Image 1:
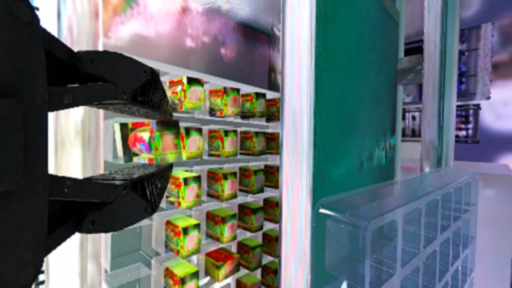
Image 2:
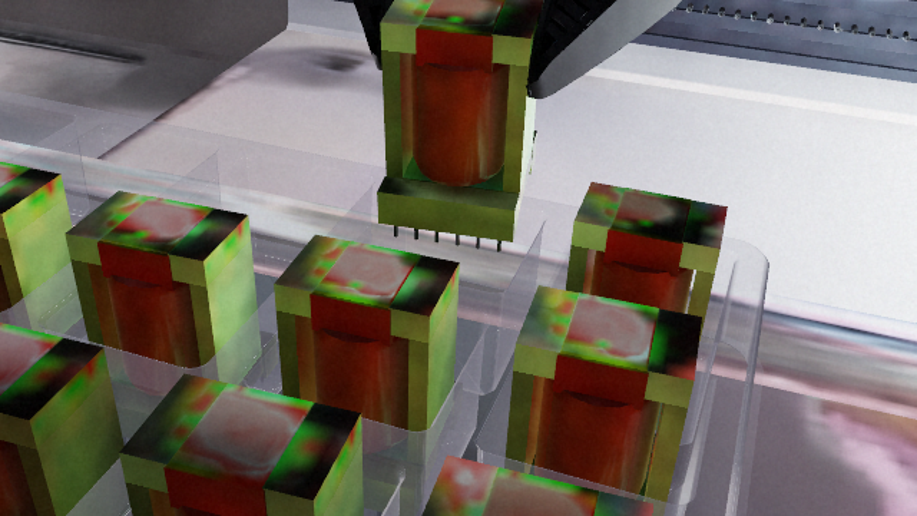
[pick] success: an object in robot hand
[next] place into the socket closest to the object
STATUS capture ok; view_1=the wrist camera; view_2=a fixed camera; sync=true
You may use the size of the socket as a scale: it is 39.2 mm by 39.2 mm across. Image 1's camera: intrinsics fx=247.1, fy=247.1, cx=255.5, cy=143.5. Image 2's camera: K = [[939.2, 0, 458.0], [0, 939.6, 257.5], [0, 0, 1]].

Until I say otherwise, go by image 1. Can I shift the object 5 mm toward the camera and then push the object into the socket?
Not yet. That move goes the wrong way. Tilt the object's tail end 6° toward the camera, pivoting on its leading end. Turn it 8° clockwise, as seen from its tail end. Move the object 5 mm away from the camera. Then push it straight in.
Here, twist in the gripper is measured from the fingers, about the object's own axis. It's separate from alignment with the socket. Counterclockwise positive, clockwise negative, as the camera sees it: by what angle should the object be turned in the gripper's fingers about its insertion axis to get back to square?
-7°
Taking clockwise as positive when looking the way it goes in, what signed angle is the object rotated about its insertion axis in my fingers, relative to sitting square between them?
-7°
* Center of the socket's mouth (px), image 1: (137, 141)
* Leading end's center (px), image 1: (134, 140)
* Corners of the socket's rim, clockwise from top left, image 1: (113, 116), (159, 120), (158, 162), (112, 164)
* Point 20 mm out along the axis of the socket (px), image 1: (146, 141)
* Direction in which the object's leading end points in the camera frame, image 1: [-0.80, -0.02, 0.60]
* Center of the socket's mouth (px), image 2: (451, 234)
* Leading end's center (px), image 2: (460, 207)
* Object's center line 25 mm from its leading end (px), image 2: (461, 120)
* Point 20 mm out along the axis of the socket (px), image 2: (453, 162)
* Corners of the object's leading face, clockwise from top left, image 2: (424, 167), (520, 179), (500, 252), (393, 236)
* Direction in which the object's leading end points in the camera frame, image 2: [-0.02, 0.78, 0.63]
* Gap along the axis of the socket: 6 mm
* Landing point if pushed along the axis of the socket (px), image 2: (459, 226)
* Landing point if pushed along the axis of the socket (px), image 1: (132, 140)
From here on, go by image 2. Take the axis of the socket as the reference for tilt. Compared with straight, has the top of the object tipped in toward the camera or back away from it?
It has tipped 6 degrees in toward the camera.
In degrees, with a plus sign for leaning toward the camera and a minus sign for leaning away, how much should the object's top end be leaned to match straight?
-6°
